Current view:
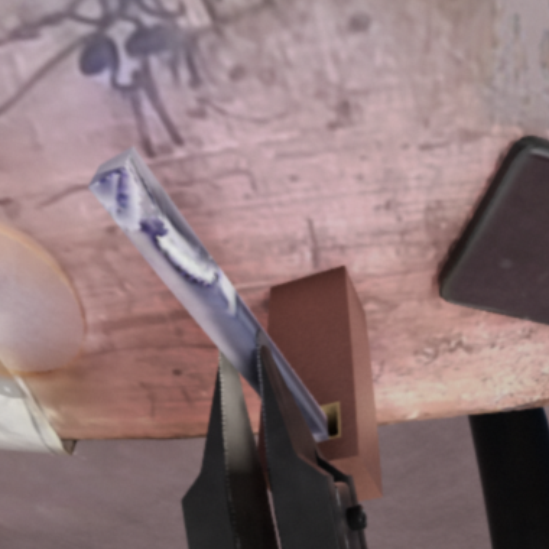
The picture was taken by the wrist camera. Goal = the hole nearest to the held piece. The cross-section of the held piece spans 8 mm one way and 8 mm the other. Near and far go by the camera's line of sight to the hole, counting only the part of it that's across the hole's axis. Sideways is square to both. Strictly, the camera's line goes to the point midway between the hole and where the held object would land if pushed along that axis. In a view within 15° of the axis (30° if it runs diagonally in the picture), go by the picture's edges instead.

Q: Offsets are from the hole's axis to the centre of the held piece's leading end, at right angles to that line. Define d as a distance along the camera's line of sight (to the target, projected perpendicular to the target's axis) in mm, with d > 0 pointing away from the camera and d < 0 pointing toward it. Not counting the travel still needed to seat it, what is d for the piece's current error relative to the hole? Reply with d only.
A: -5.1
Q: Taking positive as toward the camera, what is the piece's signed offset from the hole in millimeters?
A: +5.1 mm
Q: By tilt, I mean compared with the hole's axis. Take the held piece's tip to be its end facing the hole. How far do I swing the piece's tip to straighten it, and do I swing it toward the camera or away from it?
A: 2°, toward the camera
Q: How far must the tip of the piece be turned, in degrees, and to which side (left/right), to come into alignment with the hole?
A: 3 degrees, left
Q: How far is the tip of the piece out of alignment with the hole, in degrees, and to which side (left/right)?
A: 3 degrees, right
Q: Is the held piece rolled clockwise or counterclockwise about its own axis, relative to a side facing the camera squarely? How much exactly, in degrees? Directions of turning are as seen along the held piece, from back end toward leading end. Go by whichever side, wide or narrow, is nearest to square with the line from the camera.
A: 28 deg clockwise
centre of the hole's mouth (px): (319, 423)
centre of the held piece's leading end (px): (315, 431)
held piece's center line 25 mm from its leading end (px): (278, 385)
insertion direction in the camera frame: [0.41, 0.69, 0.60]
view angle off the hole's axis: 39 deg
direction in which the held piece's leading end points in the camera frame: [0.44, 0.64, 0.63]
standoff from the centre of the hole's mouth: 4.4 mm
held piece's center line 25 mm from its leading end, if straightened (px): (281, 380)
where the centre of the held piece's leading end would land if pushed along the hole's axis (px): (320, 438)
